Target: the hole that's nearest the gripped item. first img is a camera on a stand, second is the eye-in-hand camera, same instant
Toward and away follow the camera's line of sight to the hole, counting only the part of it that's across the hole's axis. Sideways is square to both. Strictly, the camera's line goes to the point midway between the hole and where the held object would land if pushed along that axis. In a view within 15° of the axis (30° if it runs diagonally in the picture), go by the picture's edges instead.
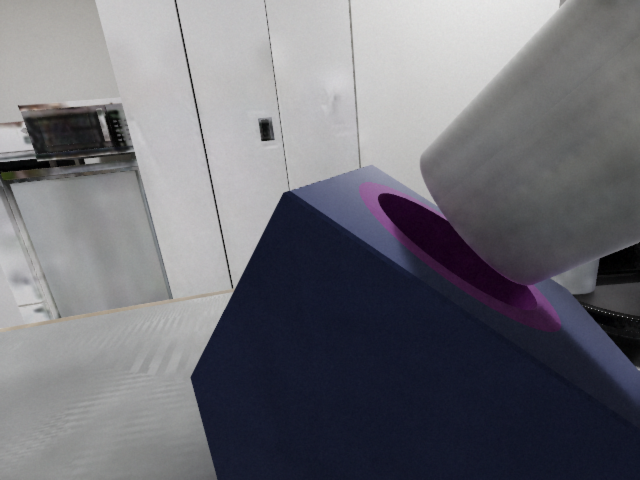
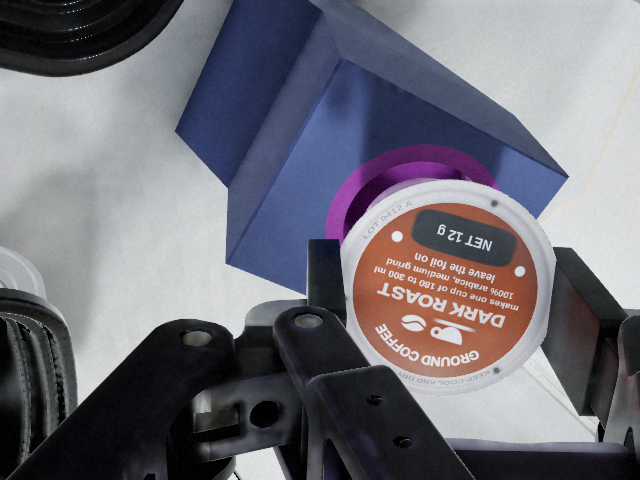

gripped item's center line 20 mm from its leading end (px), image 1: (566, 151)
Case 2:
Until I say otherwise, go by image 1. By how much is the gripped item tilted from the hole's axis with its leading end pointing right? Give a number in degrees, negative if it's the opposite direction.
-15.7
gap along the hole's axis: 8 mm
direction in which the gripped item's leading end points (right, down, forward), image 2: [0.03, -0.25, 0.97]
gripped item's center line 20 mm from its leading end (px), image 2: (431, 261)
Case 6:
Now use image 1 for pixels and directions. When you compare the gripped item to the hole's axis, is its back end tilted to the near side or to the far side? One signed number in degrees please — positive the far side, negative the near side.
-8.2
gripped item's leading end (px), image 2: (422, 242)
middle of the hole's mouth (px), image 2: (415, 227)
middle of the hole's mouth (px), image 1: (453, 242)
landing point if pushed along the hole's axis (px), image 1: (452, 242)
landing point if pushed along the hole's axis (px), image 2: (416, 228)
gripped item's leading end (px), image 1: (474, 215)
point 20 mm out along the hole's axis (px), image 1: (514, 170)
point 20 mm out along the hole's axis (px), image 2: (430, 264)
